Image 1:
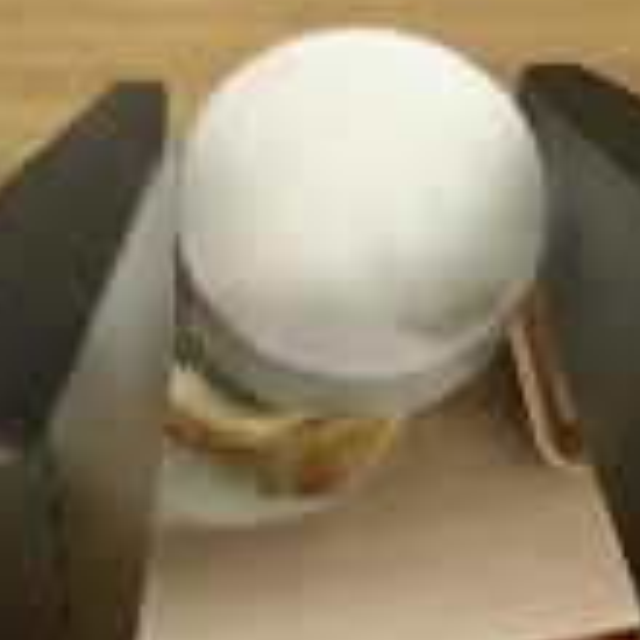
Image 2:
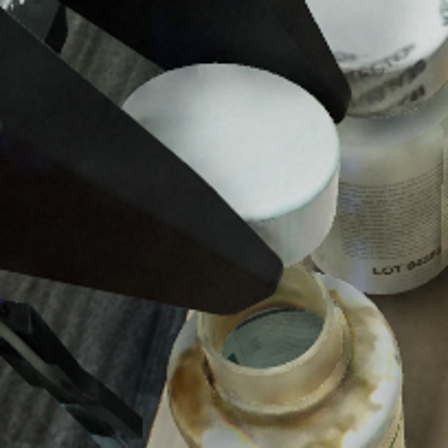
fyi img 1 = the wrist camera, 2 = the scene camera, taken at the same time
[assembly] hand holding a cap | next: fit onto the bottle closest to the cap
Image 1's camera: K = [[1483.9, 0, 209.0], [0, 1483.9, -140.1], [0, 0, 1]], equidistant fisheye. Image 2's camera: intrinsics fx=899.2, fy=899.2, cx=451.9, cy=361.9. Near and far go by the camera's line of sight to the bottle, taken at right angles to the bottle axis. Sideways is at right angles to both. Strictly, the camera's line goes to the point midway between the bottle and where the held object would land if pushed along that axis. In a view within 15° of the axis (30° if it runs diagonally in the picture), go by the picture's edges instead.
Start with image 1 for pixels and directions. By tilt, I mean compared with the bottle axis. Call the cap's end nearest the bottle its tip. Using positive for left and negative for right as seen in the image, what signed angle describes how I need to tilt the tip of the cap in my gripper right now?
10°

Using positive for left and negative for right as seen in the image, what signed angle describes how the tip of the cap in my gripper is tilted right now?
-10°

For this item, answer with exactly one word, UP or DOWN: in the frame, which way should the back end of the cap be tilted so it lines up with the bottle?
DOWN

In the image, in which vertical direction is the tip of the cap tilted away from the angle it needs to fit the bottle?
Down
